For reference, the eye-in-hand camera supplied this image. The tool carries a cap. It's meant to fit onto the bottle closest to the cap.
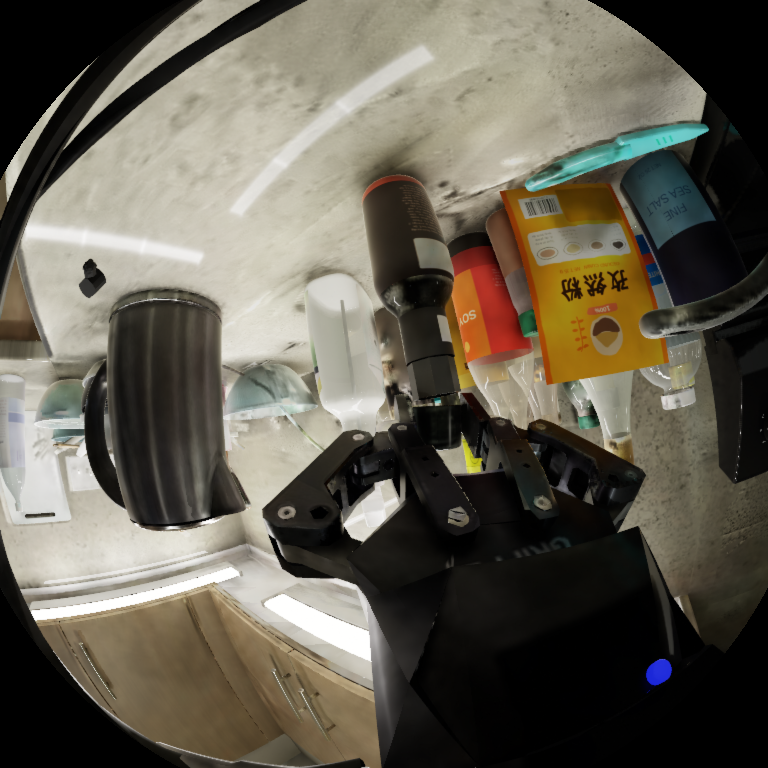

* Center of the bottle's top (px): [437, 396]
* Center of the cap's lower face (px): [432, 405]
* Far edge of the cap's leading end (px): [433, 405]
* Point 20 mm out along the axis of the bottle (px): [443, 429]
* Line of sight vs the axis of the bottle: 86°
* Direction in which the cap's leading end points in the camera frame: [-0.04, -1.00, 0.06]
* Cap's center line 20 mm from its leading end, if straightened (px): [438, 439]
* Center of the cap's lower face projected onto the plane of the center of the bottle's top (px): [431, 397]
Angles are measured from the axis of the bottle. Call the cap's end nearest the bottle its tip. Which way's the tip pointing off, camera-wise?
Toward the camera.
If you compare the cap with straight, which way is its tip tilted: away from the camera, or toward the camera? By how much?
Toward the camera, 3 degrees
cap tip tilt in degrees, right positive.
8
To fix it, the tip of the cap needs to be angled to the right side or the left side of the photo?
It needs to be angled to the left side.
